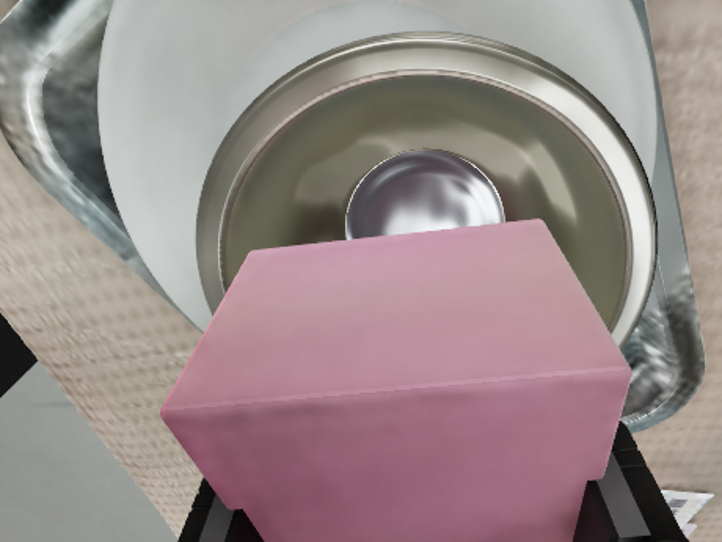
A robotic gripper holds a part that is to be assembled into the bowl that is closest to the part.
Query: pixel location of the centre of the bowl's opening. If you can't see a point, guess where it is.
(422, 309)
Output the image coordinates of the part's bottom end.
(411, 347)
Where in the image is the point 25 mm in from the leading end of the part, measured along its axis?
(413, 408)
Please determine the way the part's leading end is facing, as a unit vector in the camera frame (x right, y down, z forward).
[-0.02, -0.66, 0.75]
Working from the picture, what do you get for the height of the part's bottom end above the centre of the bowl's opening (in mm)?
14.5
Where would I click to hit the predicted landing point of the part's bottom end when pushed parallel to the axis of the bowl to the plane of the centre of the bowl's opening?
(413, 318)
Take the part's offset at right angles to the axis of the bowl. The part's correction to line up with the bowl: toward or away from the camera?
Toward
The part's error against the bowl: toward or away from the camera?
Away
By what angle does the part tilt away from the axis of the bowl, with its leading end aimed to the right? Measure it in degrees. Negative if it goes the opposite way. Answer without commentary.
-3.2
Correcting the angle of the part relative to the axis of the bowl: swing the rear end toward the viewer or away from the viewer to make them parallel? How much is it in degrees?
0.8° away
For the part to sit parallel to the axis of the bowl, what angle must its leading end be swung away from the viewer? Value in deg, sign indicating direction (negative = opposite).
-0.8
